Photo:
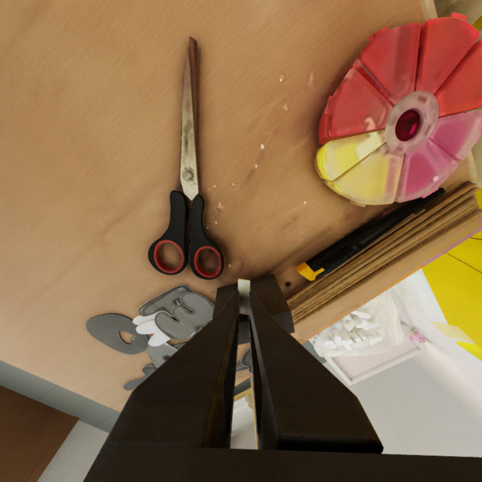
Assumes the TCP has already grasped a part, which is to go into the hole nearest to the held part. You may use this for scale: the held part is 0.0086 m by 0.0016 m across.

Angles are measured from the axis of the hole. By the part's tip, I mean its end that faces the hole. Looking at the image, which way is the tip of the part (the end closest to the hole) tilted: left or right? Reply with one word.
left
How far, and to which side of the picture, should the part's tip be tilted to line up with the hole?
12.8° to the right
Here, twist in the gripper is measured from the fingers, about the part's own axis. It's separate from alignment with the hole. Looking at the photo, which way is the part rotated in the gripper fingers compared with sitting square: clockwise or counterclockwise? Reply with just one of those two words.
clockwise
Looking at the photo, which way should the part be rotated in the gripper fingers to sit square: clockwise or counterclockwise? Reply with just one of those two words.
counterclockwise
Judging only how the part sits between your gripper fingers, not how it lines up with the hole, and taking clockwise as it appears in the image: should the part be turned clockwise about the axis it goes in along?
No
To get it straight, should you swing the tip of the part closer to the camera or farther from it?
closer
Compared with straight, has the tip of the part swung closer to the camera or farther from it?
farther
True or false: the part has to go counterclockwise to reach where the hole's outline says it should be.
True.
